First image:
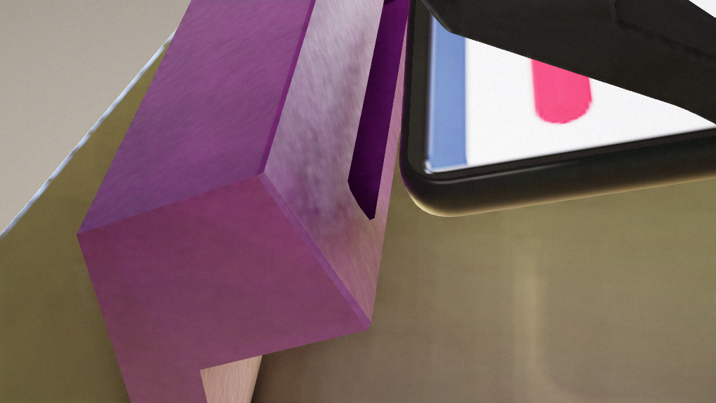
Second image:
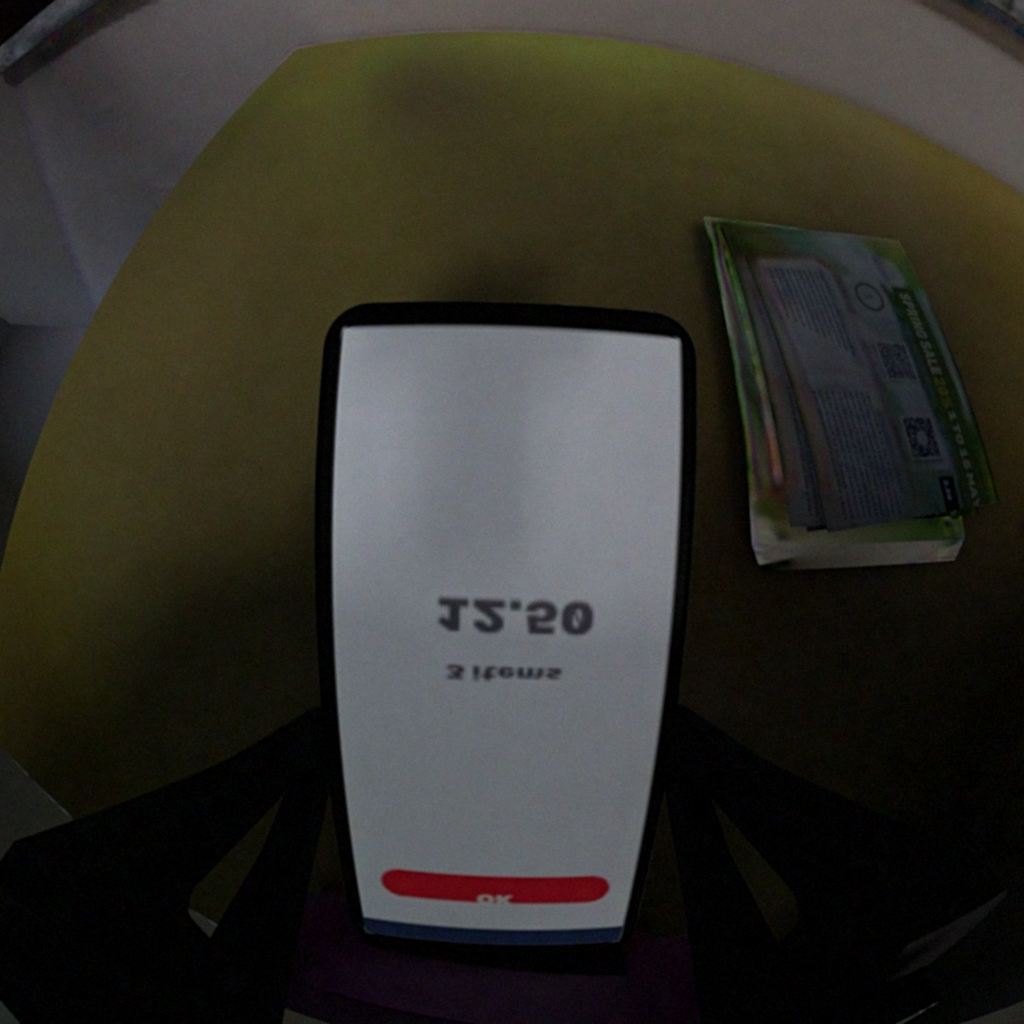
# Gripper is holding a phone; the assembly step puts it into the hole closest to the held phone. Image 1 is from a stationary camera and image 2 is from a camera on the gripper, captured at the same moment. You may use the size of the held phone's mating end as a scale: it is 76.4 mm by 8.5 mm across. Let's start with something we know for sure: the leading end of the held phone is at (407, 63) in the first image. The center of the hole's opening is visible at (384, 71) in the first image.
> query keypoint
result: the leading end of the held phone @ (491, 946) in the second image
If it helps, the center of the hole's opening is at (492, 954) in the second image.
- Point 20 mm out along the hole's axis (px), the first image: (482, 36)
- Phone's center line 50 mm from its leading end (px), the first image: (682, 9)
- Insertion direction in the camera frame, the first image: [-0.88, 0.26, 0.39]
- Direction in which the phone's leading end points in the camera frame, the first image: [-0.95, 0.15, 0.27]
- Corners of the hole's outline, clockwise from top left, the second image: (365, 917), (629, 948), (630, 974), (355, 941)
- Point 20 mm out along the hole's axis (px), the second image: (493, 920)
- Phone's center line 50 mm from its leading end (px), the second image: (495, 813)
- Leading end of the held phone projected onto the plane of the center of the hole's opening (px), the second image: (491, 953)
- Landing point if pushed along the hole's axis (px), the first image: (385, 71)

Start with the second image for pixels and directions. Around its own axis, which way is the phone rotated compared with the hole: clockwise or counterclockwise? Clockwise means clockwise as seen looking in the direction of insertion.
Counterclockwise

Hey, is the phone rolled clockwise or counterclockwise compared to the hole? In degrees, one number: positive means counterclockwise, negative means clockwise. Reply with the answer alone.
6

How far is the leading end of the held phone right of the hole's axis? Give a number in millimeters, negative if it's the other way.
-0.2

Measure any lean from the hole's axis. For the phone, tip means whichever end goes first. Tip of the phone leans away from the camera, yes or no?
No

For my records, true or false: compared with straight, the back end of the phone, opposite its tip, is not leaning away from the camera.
False

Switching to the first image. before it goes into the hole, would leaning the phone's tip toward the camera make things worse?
yes

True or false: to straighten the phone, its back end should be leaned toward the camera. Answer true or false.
true
